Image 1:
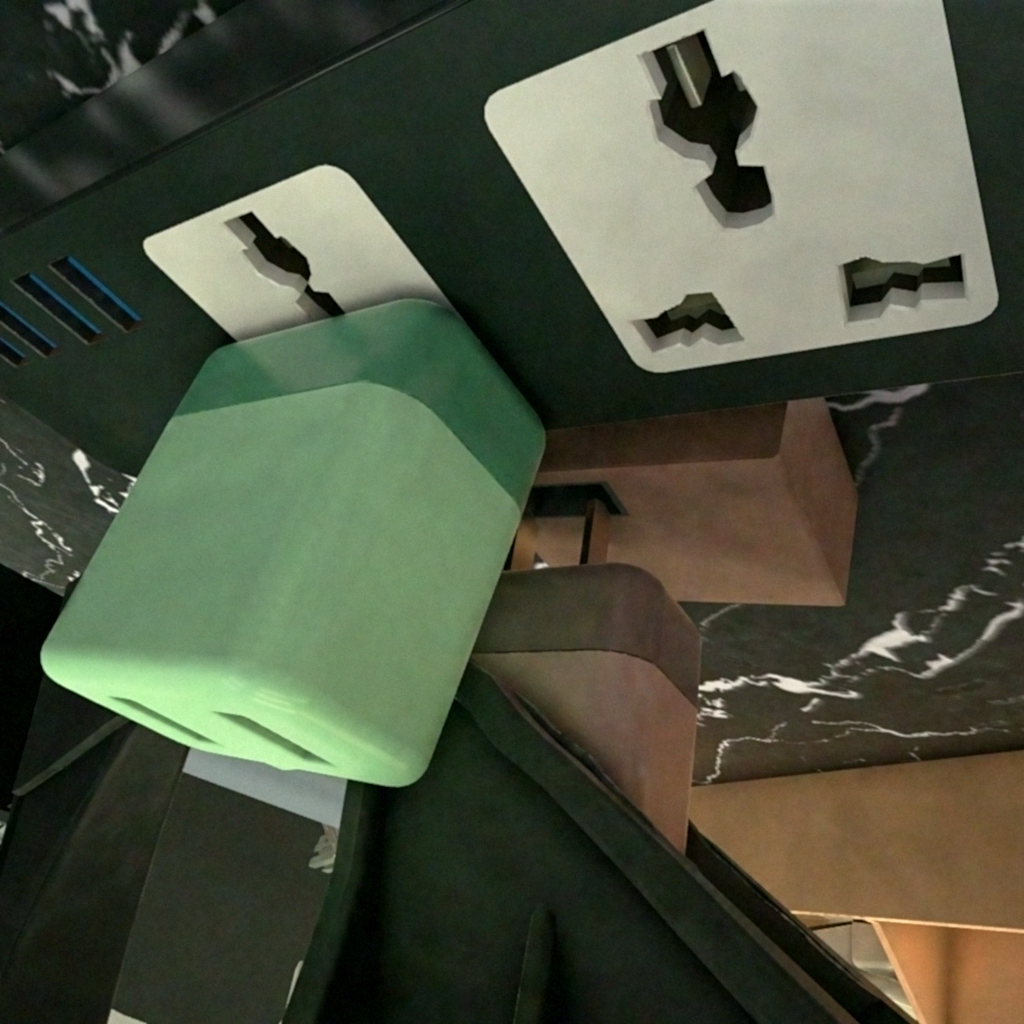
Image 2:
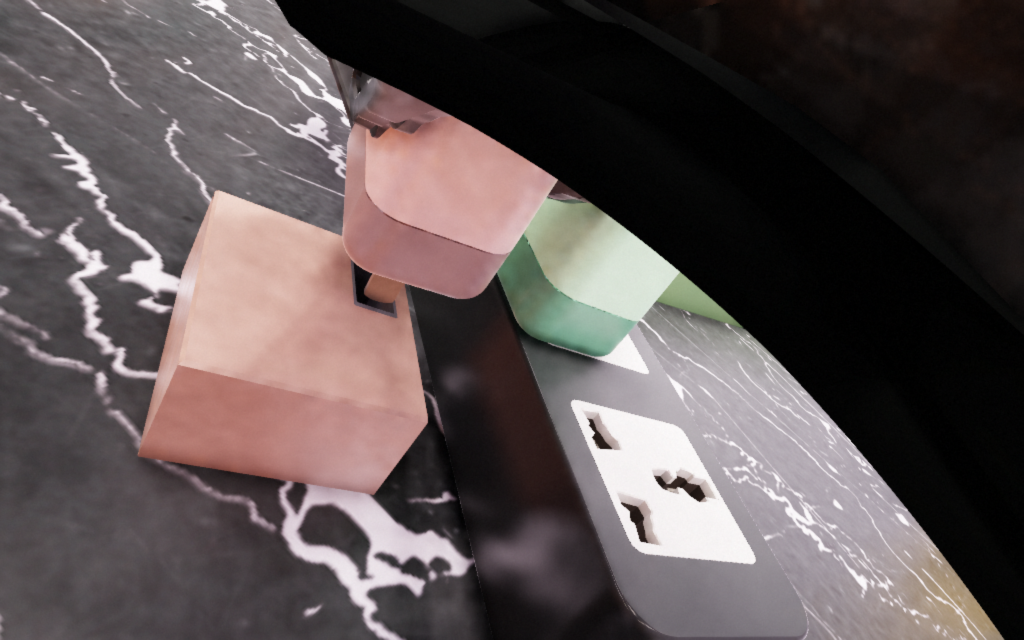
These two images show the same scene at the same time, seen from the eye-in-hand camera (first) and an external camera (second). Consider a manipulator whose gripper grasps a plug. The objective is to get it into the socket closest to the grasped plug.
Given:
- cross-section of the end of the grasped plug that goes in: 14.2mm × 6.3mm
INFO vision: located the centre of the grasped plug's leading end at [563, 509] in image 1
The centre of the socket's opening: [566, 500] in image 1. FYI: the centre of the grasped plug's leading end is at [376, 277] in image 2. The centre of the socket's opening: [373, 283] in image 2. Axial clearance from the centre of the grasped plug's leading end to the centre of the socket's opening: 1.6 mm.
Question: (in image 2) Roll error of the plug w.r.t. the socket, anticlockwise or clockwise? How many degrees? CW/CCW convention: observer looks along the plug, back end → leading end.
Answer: 2 deg clockwise
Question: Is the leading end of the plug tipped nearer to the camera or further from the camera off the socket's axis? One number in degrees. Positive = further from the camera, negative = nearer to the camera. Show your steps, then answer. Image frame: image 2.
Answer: Leading end at [376, 277]
30 mm back along its center line: [439, 163]
If it were straight, that would be at [448, 158]
The difference has a component of 7.1 px nearer to the camera
At about 1.84 px/mm, that's 7.1 / 1.84 = 3.9 mm
Its back end leans asin(3.9 / 30) = 7° that way, so its leading end points further from the camera
Answer: 7
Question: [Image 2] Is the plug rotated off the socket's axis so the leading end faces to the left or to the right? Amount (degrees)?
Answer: 2 deg right
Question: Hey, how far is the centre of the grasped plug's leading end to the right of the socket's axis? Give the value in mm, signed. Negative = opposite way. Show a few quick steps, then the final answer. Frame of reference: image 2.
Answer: Leading end at [376, 277], socket at [373, 283]
Gap along the axis ≈ 1.6 mm
Pushed straight in, it lands at [373, 283]
Its miss has a component of 0.3 px to the right
Scale that way ≈ 4.92 px/mm
Offset = 0.3 / 4.92 = 0.1 mm
Answer: 0.1
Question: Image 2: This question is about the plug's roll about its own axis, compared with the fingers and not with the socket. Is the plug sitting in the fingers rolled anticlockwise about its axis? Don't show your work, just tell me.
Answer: no
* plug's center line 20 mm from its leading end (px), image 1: [545, 627]
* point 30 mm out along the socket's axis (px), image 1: [510, 676]
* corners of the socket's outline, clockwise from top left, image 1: [511, 488], [600, 483], [622, 513], [534, 516]
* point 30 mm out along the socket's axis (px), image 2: [443, 165]
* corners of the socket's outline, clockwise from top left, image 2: [352, 255], [387, 267], [394, 314], [356, 301]
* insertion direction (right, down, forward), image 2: [-0.54, 0.71, 0.46]
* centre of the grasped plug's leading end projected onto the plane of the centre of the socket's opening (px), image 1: [566, 500]
